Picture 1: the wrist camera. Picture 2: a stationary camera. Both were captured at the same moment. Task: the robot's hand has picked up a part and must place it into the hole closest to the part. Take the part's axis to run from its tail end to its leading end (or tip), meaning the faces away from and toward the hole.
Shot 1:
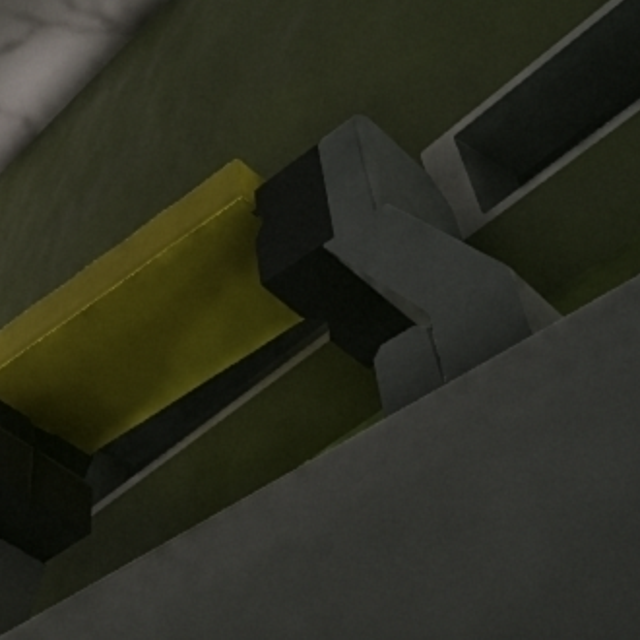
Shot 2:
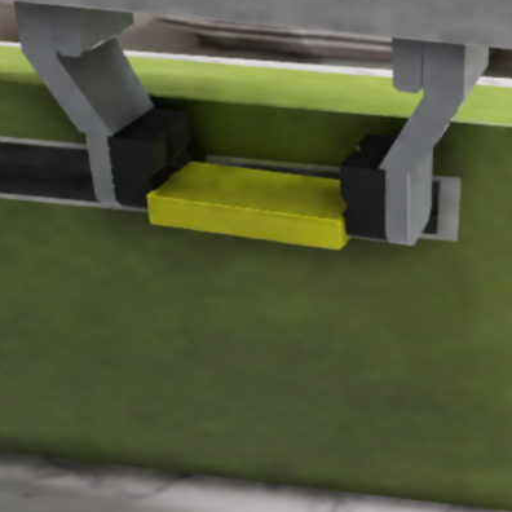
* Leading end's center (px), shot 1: x=210, y=357
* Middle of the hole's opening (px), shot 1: x=187, y=391
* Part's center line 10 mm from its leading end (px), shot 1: x=153, y=316
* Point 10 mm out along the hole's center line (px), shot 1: x=128, y=364
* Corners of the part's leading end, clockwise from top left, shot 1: x=86, y=415, x=345, y=246, x=354, y=288, x=85, y=458
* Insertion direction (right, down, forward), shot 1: [0.78, 0.42, 0.46]
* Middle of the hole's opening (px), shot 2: x=331, y=198
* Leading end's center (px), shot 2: x=278, y=186
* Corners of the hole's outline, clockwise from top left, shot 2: x=225, y=161, x=439, y=181, x=437, y=234, x=227, y=214
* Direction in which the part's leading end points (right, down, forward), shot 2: [0.25, -0.43, 0.87]
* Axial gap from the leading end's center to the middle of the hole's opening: 6.1 mm
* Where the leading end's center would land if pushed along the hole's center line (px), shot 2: x=285, y=177
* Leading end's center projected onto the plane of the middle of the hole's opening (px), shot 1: x=246, y=374
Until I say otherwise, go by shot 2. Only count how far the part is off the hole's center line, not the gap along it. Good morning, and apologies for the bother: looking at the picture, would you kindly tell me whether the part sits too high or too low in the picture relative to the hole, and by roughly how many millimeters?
Too high, by 4.6 mm
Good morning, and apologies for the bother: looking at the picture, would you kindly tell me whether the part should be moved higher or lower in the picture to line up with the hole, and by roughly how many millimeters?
Lower, by 4.6 mm
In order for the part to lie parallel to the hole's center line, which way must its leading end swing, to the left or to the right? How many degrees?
Left, 7°
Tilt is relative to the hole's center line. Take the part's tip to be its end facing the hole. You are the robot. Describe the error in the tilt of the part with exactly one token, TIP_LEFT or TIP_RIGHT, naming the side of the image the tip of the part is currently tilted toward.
TIP_RIGHT
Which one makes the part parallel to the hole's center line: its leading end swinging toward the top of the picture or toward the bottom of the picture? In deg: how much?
Down, 4°
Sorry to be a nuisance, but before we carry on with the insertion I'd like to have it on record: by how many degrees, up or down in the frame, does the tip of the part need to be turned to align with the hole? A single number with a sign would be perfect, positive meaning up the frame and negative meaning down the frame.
-4°
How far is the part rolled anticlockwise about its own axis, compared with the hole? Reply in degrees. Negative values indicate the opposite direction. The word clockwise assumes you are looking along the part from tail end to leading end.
1
